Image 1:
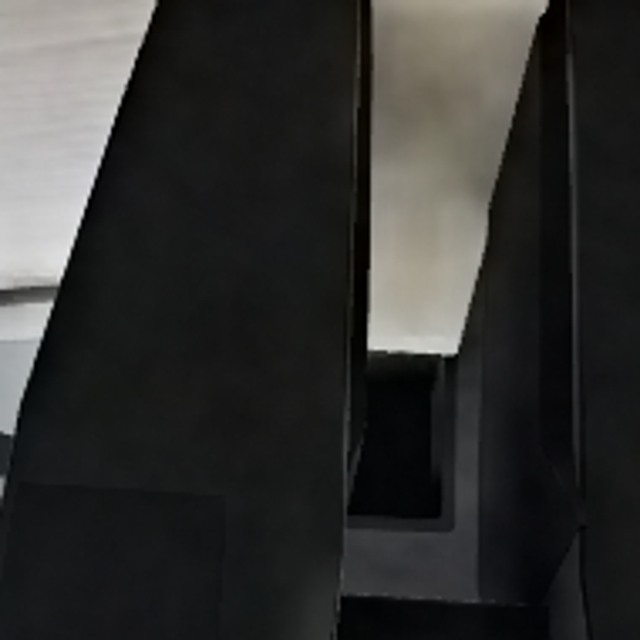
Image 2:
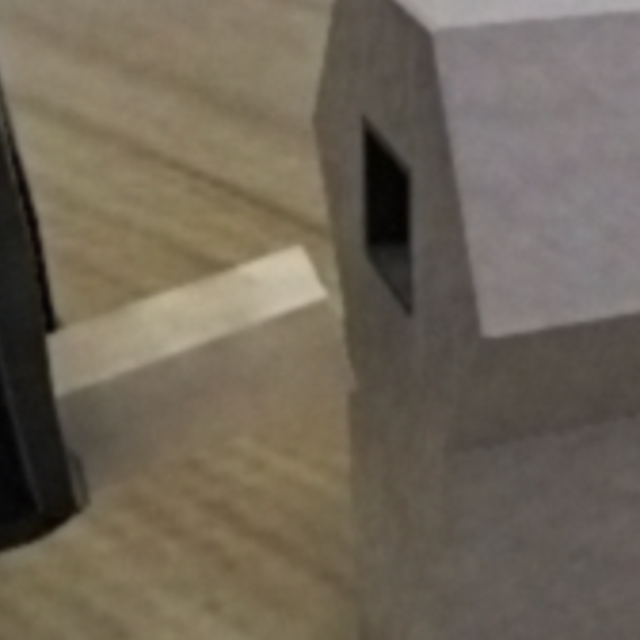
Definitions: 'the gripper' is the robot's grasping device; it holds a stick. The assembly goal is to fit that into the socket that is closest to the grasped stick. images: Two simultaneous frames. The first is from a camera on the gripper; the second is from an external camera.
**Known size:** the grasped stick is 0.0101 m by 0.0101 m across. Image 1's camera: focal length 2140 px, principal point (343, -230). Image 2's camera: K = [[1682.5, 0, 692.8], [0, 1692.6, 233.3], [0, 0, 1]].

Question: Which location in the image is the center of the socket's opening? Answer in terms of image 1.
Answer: (363, 432)
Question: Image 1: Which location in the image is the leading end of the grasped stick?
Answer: (389, 287)
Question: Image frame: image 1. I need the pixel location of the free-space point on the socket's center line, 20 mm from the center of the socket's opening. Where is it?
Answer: (372, 383)
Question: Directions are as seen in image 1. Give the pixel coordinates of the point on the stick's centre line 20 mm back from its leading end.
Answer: (415, 150)
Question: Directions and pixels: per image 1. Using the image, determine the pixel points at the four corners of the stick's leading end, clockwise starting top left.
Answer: (323, 220), (457, 229), (457, 356), (317, 348)
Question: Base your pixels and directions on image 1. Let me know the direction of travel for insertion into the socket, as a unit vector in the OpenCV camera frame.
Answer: [-0.02, 0.44, 0.90]
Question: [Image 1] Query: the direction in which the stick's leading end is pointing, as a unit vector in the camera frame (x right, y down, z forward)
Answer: [-0.07, 0.64, 0.77]
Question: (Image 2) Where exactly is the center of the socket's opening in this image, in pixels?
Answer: (386, 214)
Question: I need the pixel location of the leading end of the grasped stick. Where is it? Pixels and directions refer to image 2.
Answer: (329, 316)
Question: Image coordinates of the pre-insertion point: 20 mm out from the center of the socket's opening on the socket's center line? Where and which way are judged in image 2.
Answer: (144, 249)
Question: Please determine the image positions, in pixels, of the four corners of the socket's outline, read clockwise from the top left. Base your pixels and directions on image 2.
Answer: (365, 126), (408, 177), (409, 306), (367, 249)
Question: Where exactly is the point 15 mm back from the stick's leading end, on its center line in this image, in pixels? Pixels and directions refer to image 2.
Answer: (159, 379)
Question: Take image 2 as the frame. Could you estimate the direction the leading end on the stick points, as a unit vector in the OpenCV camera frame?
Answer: [0.90, -0.34, 0.29]
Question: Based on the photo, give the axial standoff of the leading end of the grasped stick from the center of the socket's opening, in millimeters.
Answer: 4.8
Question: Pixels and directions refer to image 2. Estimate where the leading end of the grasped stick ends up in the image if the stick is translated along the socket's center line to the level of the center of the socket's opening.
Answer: (383, 307)
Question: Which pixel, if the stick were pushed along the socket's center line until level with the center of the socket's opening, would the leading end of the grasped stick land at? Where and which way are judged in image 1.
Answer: (386, 301)
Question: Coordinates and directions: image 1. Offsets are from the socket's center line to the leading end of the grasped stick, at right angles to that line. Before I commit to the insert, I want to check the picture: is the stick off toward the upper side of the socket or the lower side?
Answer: It's off toward the upper side in the picture.
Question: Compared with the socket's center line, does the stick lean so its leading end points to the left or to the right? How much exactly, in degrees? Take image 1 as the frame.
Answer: 2.9 deg left
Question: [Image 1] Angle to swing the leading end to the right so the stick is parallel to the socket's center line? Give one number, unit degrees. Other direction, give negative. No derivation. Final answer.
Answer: 2.9
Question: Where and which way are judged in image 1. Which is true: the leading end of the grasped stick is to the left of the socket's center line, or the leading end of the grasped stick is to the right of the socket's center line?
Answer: right
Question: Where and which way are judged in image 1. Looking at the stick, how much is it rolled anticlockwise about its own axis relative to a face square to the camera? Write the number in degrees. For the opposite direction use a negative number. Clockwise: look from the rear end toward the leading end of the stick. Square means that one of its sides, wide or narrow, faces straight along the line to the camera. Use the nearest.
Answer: 8.8
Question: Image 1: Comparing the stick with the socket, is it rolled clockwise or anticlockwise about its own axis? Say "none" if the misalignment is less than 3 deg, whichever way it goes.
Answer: none
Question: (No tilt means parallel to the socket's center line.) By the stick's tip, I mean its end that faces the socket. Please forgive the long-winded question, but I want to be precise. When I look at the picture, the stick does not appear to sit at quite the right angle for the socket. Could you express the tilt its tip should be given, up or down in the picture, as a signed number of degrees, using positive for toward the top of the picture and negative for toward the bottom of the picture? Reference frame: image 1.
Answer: +14.0°
